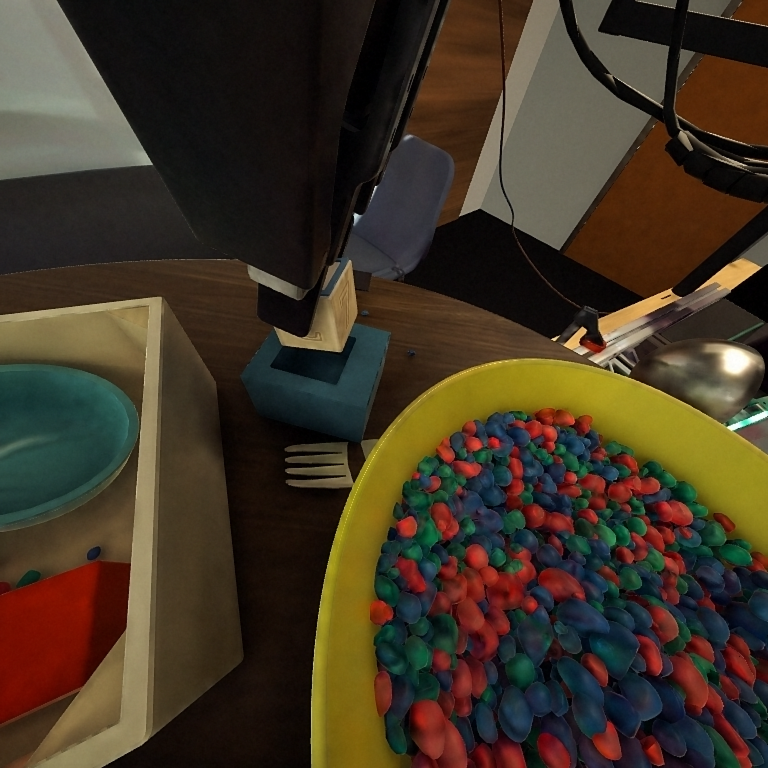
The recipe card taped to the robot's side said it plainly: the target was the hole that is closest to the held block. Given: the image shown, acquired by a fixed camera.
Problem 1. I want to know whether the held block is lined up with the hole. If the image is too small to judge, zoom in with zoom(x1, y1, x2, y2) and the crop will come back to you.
zoom(240, 260, 410, 430)
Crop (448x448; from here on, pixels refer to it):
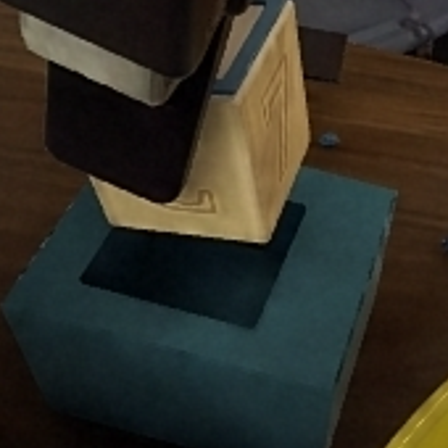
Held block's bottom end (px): [215, 182]
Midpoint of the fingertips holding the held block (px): [161, 114]
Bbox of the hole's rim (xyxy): [77, 164, 308, 330]
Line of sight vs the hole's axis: 42.1°
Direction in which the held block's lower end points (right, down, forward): [0.02, 0.62, 0.78]
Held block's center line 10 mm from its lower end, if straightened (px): [213, 140]
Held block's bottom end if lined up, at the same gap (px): [197, 206]
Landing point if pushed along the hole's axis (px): [217, 216]
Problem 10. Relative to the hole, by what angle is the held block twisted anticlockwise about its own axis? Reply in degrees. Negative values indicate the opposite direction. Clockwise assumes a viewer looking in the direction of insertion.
2.1
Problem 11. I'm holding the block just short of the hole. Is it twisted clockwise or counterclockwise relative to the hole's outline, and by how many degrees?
Counterclockwise, 2.1 degrees.
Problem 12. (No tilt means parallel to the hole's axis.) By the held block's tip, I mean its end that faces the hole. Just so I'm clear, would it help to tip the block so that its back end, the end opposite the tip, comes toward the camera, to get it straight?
Yes
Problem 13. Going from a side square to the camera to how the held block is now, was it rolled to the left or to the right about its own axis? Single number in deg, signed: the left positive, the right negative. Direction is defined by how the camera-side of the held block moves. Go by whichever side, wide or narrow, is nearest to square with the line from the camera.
28.1
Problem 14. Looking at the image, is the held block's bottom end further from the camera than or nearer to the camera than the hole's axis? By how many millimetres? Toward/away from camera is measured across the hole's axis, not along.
6.3 mm further
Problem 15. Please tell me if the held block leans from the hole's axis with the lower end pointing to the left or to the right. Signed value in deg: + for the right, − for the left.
8.6
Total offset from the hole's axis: 7.3 mm
